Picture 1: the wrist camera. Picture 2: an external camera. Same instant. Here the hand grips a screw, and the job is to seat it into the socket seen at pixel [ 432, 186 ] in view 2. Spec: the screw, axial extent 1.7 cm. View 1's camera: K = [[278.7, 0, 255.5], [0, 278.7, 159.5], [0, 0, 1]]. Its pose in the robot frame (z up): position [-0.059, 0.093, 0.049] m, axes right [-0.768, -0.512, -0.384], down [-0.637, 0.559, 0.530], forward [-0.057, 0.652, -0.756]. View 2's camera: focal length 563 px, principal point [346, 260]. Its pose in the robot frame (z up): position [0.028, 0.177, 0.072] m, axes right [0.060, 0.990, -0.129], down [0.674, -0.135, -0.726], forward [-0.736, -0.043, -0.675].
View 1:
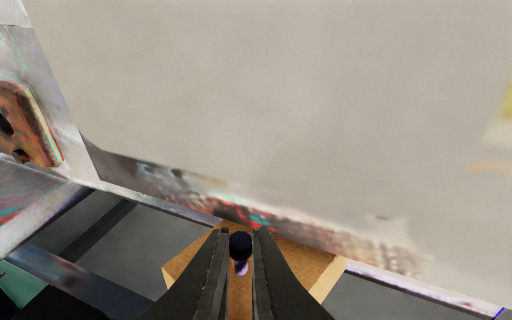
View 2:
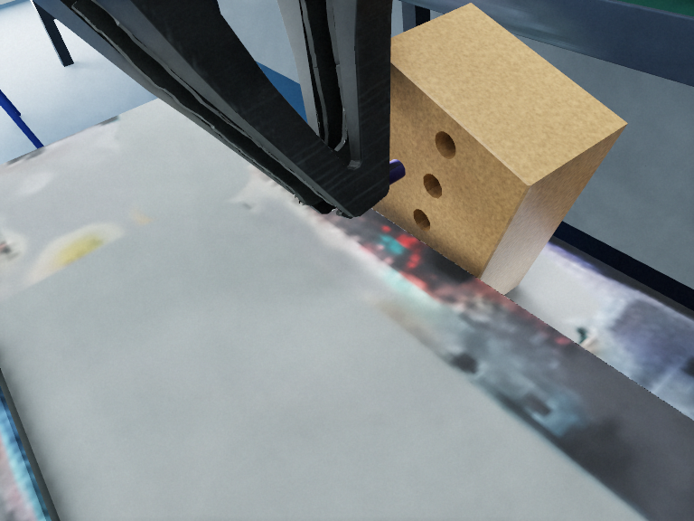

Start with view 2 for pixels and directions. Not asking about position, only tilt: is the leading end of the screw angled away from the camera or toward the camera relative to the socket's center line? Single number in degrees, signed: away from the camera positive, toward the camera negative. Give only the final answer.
-0.7
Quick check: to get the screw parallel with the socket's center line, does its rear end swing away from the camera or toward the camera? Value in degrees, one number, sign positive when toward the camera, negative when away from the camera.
0.7
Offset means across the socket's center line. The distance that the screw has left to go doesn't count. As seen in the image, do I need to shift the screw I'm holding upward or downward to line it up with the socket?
downward
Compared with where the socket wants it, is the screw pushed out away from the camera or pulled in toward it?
Pulled in
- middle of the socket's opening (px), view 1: [240, 262]
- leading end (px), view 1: [240, 270]
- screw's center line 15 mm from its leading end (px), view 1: [240, 243]
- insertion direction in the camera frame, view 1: [-0.01, 0.82, 0.58]
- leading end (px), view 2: [400, 167]
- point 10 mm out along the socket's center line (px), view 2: [402, 203]
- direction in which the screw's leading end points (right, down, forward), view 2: [0.79, -0.50, 0.35]
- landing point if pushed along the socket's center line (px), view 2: [421, 155]
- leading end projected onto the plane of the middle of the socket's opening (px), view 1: [241, 280]
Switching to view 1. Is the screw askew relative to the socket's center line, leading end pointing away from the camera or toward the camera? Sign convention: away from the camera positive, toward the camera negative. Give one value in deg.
-1.4
